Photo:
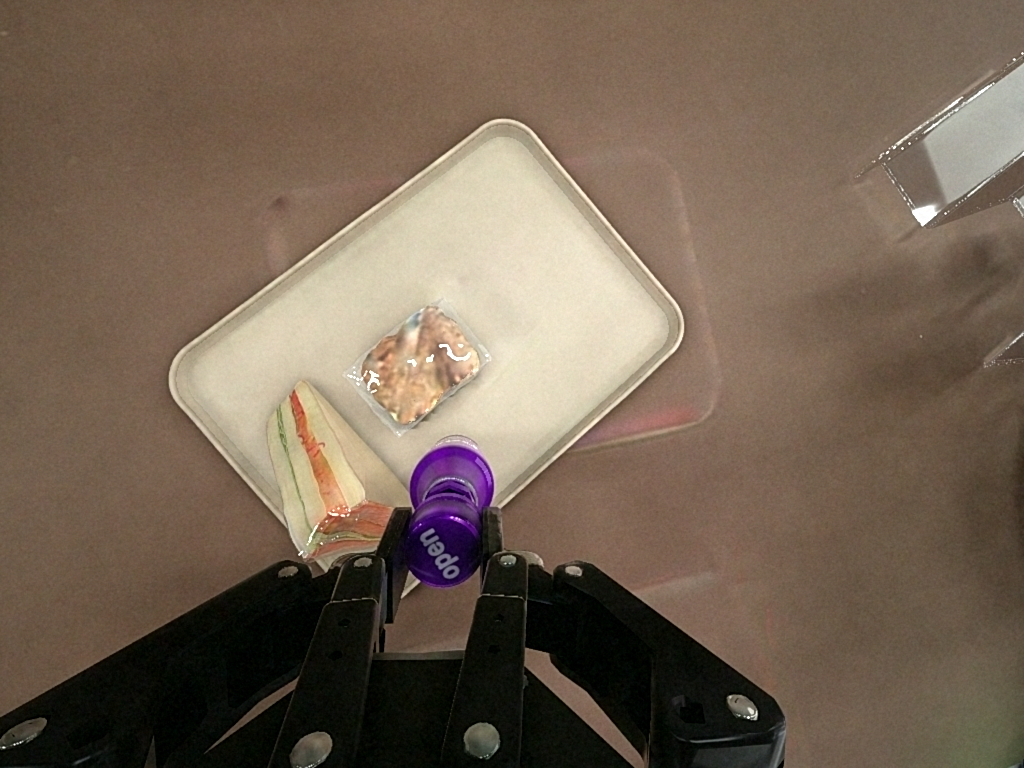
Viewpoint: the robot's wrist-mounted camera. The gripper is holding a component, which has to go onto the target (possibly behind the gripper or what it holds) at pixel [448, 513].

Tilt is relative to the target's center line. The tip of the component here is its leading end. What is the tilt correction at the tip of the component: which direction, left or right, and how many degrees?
Left, 3°

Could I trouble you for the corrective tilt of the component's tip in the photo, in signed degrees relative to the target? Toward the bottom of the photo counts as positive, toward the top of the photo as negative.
+11°

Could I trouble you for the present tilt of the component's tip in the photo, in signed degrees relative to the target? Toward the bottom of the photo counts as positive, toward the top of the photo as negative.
-11°

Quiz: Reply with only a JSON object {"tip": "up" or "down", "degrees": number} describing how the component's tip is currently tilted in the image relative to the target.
{"tip": "up", "degrees": 11}

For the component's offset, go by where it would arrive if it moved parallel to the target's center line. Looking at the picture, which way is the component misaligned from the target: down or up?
Down

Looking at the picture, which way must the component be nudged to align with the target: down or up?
Up

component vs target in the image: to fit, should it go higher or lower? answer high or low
high
